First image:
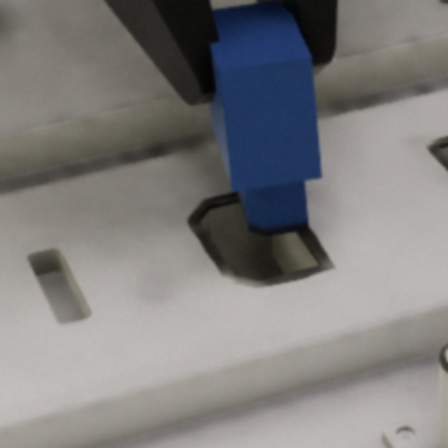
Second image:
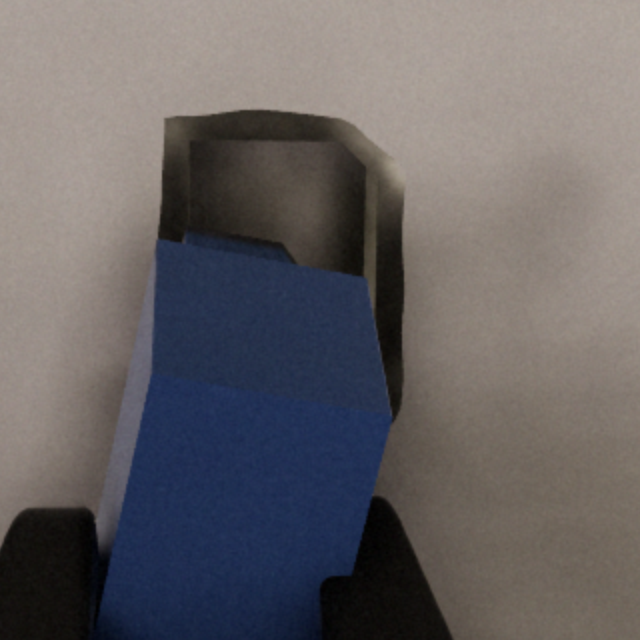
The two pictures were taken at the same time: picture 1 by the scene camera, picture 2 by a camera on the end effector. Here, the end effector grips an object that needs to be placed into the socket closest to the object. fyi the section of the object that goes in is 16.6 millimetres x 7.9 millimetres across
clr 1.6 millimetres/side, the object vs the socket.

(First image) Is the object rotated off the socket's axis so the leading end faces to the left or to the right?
Right
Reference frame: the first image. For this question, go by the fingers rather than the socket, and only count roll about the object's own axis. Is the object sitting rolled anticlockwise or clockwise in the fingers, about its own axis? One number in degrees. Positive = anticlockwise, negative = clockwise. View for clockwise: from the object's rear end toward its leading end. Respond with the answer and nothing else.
-12
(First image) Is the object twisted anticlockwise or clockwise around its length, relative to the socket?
Clockwise
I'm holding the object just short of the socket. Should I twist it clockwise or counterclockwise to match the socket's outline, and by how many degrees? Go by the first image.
Counterclockwise, 11 degrees.
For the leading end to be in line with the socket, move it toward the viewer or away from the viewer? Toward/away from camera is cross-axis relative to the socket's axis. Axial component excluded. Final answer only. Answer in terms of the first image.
Toward
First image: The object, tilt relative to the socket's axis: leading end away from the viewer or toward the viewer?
Toward
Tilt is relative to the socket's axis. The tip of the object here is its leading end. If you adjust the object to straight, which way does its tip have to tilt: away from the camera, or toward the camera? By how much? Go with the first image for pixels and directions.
Away from the camera, 6 degrees
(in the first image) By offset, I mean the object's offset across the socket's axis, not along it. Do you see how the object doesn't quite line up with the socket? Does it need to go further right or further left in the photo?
It needs to go further left.
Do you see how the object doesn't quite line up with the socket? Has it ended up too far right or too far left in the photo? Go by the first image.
It's ended up too far right.
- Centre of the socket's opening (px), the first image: [255, 236]
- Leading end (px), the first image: [270, 206]
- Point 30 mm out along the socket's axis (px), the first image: [244, 45]
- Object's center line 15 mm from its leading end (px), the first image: [260, 109]
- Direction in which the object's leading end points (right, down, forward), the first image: [0.08, 0.88, 0.48]
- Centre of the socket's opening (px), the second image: [282, 297]
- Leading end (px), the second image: [223, 360]
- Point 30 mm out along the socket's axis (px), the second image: [301, 473]
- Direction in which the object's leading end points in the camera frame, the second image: [-0.09, -0.35, 0.93]
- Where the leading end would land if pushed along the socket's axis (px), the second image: [222, 351]
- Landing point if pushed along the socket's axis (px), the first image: [271, 217]
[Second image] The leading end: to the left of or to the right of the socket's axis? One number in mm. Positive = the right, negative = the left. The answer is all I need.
-3.9
